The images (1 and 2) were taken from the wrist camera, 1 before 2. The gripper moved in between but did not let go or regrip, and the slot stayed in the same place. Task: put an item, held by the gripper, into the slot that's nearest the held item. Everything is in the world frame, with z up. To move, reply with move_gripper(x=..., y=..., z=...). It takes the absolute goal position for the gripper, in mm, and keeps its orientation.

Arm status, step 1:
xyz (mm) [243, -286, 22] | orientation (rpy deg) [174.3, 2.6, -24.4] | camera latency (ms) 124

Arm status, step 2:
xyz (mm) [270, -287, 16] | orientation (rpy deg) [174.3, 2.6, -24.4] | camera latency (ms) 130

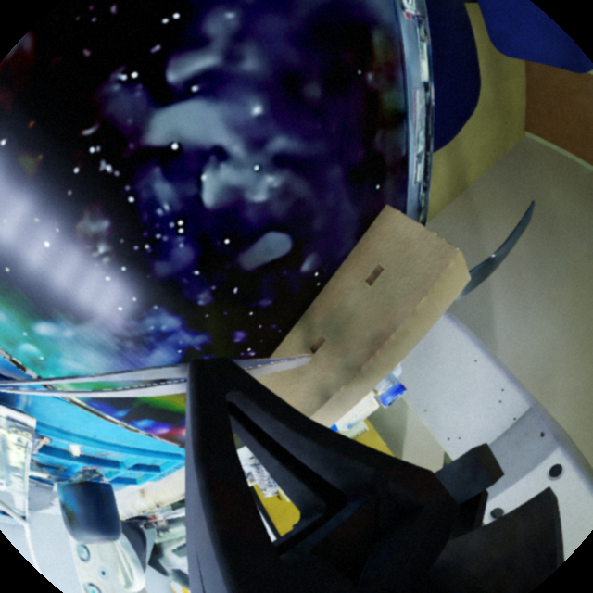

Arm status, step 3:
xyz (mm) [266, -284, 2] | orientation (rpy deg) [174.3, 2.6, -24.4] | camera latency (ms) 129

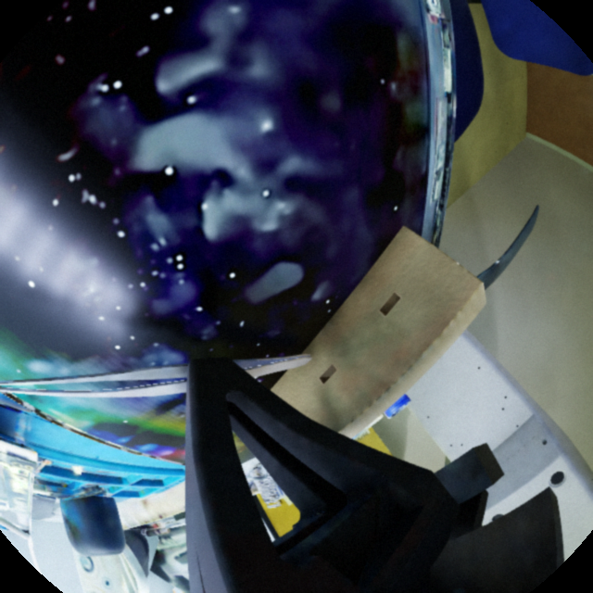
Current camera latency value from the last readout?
129 ms

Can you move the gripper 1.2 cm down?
move_gripper(x=266, y=-284, z=-10)
